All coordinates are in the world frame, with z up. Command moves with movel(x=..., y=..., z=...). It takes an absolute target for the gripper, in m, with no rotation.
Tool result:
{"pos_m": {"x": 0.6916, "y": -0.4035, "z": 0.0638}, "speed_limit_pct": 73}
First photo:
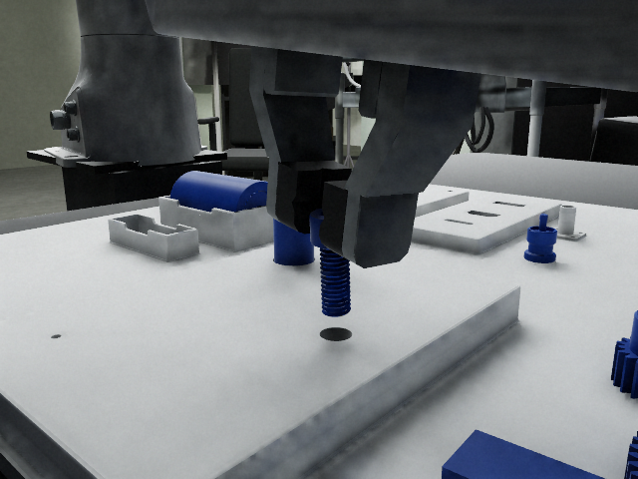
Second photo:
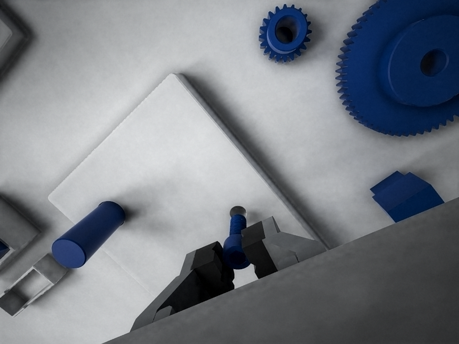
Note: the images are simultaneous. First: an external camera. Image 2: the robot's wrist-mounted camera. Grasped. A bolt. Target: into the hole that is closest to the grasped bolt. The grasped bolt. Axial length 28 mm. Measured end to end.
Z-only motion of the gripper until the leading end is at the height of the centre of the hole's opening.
movel(x=0.6916, y=-0.4035, z=0.0568)
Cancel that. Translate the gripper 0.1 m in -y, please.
movel(x=0.6916, y=-0.5035, z=0.0638)
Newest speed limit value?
73%
